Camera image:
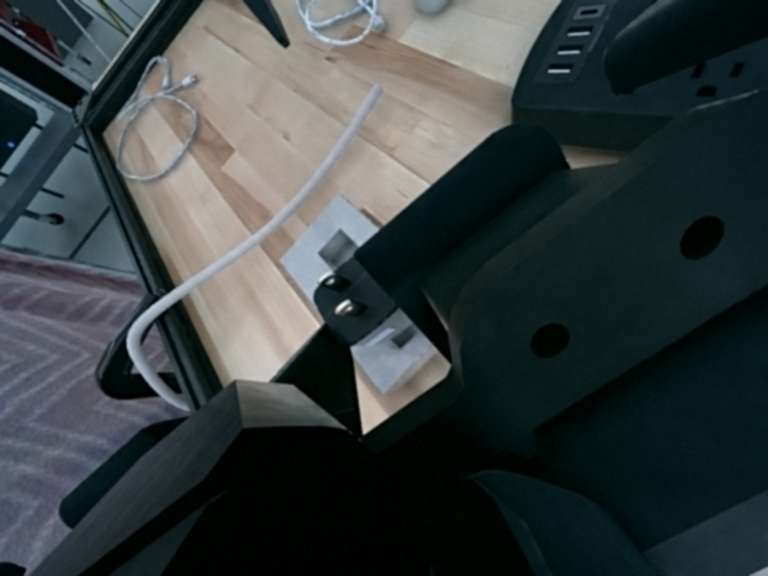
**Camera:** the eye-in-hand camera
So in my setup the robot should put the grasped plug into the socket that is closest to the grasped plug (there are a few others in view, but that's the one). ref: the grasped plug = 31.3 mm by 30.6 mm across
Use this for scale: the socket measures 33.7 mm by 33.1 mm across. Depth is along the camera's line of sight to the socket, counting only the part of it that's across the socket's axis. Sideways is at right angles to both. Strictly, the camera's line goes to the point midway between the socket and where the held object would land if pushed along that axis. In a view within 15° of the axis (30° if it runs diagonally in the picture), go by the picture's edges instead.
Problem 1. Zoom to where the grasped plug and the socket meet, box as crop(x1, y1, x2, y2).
crop(260, 240, 440, 420)
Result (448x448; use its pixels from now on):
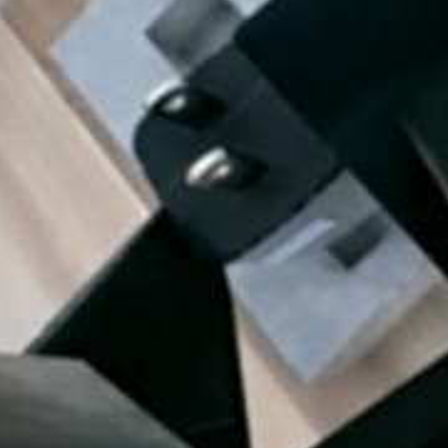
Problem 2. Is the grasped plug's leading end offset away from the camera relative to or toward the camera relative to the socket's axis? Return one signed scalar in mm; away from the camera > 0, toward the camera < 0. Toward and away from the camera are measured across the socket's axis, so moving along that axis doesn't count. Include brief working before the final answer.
Leading end at (311, 171), socket at (340, 181)
Gap along the axis ≈ 13.0 mm
Pushed straight in, it lands at (331, 179)
Its miss has a component of 8.9 px away from the camera
Scale that way ≈ 4.1 px/mm
Offset = 8.9 / 4.1 = 2.2 mm
Answer: 2.2
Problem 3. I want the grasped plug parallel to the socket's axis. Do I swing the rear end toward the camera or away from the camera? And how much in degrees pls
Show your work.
Leading end at (311, 171)
50 mm back along its center line: (194, 133)
If it were straight, that would be at (186, 116)
The difference has a component of 13.6 px toward the camera
At about 5.91 px/mm, that's 13.6 / 5.91 = 2.3 mm
Its rear end leans asin(2.3 / 50) = 3° that way, so its leading end points away from the camera
Answer: 3° away
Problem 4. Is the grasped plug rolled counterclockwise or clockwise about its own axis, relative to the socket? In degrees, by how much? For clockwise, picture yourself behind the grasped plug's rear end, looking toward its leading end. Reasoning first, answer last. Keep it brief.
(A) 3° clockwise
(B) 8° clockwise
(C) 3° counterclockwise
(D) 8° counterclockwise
Across its leading end, its midline runs from (255, 215) to (368, 125)
Matched to the socket, that would run from (261, 223) to (361, 117)
So it's rolled about 8° clockwise
Answer: B
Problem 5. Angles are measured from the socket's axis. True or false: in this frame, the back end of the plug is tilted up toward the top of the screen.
False
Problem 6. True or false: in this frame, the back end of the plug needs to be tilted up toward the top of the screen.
True
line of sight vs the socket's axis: 20°
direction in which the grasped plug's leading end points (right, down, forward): [0.33, 0.18, 0.93]
